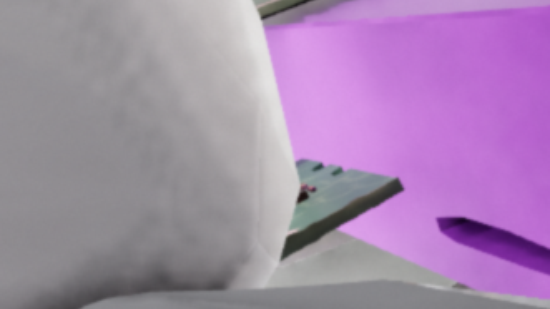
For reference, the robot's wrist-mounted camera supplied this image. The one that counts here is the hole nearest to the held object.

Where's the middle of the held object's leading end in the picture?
[347, 171]
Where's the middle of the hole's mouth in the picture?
[495, 241]
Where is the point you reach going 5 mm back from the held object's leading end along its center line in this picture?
[313, 190]
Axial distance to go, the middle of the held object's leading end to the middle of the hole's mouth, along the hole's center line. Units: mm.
11.9 mm
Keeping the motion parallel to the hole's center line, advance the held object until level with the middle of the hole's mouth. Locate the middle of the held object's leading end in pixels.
[436, 138]
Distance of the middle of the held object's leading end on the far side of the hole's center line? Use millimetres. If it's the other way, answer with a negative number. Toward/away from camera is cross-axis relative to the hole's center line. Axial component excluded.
3.5
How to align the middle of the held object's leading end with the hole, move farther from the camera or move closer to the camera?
closer
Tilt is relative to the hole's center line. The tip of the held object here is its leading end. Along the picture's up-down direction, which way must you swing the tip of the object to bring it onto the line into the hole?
Downward
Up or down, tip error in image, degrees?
Up 9°
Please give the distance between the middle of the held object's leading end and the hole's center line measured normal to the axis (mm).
15.0 mm
